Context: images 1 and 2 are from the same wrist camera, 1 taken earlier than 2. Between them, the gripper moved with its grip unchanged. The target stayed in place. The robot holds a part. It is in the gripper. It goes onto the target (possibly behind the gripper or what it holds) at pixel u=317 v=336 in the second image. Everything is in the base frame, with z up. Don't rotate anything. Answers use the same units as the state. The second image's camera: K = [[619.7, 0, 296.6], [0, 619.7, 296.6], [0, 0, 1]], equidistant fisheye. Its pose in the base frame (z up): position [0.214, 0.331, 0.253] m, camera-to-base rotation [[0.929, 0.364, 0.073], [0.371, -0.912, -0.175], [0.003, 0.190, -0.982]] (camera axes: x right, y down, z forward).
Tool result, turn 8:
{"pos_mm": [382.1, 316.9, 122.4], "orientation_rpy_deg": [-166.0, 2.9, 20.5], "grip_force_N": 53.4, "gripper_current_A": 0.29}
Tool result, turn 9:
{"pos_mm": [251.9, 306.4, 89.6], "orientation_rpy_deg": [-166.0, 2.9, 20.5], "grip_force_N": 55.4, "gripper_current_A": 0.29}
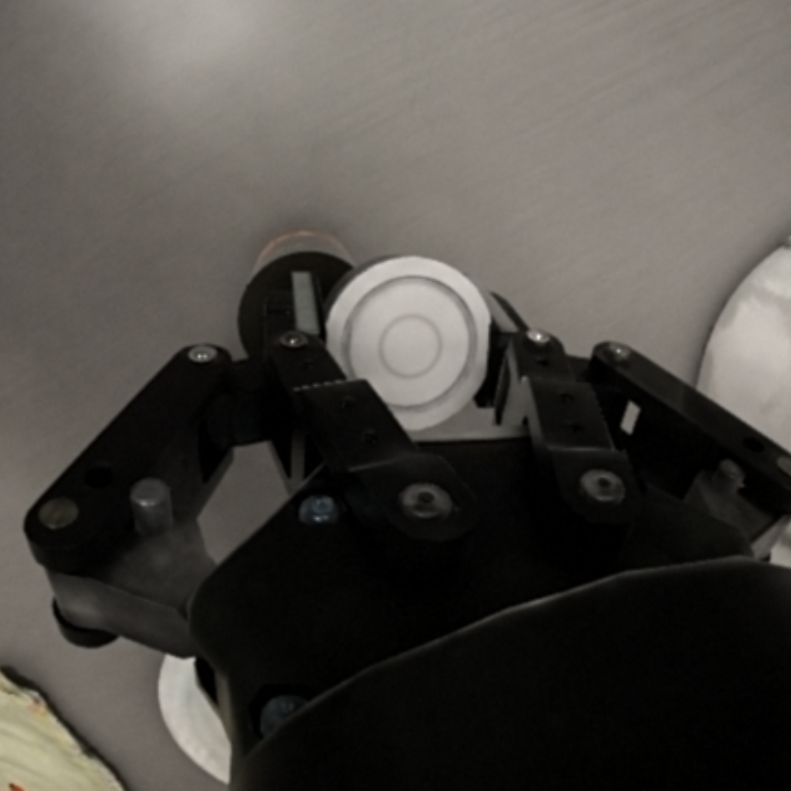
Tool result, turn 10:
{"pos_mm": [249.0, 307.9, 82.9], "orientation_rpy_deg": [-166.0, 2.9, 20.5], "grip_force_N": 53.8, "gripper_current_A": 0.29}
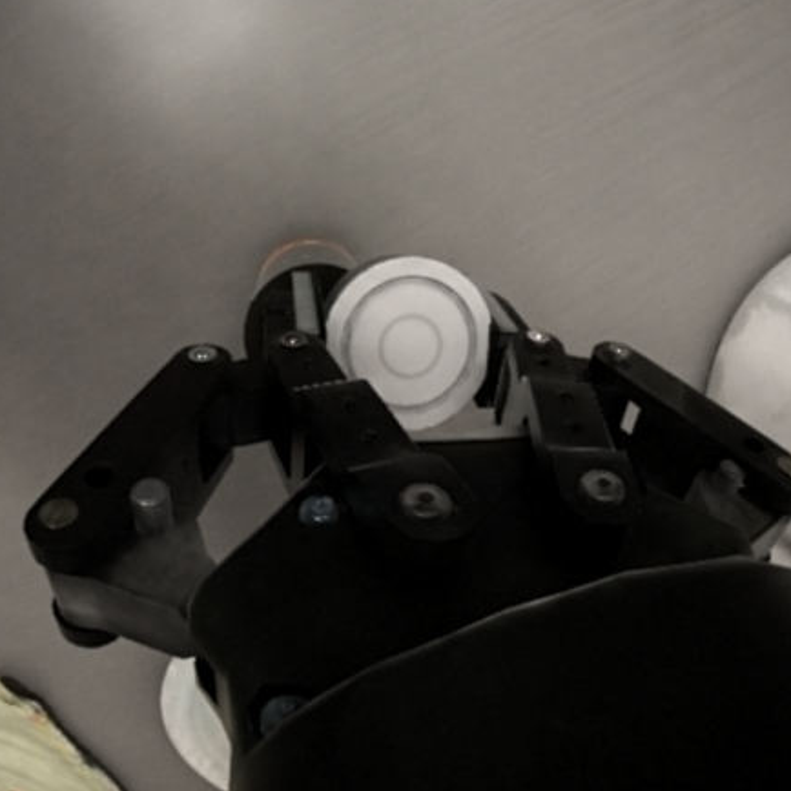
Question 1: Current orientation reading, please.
[-166.0, 2.9, 20.5]
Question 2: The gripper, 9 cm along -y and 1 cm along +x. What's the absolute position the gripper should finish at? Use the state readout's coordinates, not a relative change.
[259.0, 217.9, 82.9]
